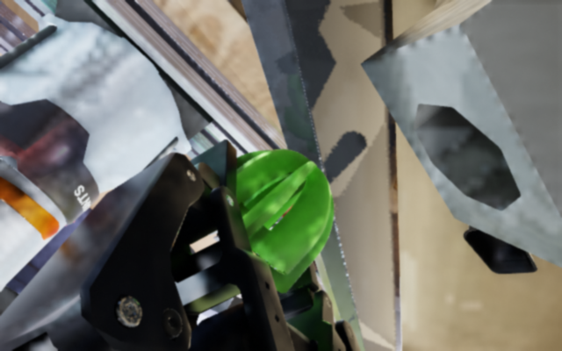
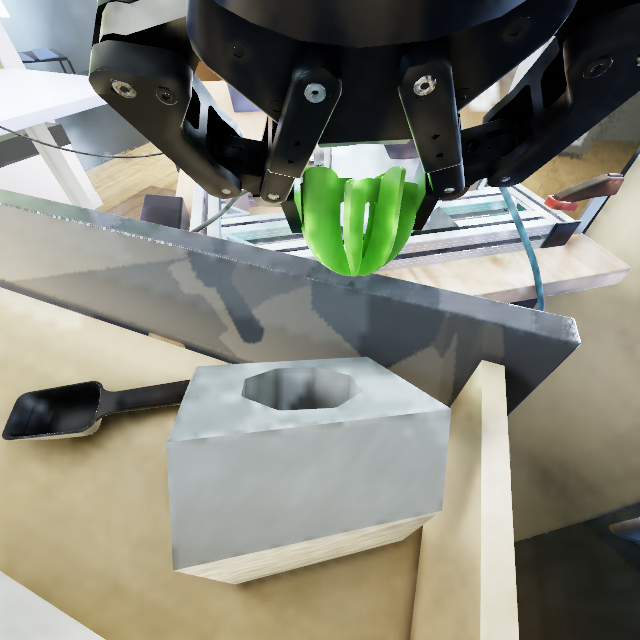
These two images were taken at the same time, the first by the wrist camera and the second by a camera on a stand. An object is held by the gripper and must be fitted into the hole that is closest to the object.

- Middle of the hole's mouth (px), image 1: (459, 156)
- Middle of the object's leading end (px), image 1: (315, 167)
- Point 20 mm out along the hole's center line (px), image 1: (424, 183)
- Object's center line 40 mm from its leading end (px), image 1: (253, 227)
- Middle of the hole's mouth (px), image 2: (301, 384)
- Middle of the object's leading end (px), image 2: (352, 275)
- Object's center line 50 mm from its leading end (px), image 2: (358, 173)
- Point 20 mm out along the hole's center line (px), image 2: (301, 345)
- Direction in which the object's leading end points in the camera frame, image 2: [-0.01, 0.93, 0.38]
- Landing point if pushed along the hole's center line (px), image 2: (349, 370)
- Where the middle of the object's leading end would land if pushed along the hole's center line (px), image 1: (407, 100)
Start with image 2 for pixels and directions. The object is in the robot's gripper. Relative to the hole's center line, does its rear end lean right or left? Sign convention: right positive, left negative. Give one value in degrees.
0
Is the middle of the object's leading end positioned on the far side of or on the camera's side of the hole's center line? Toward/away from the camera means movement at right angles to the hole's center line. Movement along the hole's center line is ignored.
Far side
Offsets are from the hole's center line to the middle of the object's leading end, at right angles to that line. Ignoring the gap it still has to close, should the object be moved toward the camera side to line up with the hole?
Yes
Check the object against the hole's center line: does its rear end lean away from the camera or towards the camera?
Towards
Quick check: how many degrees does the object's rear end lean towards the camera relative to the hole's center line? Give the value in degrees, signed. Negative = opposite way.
14
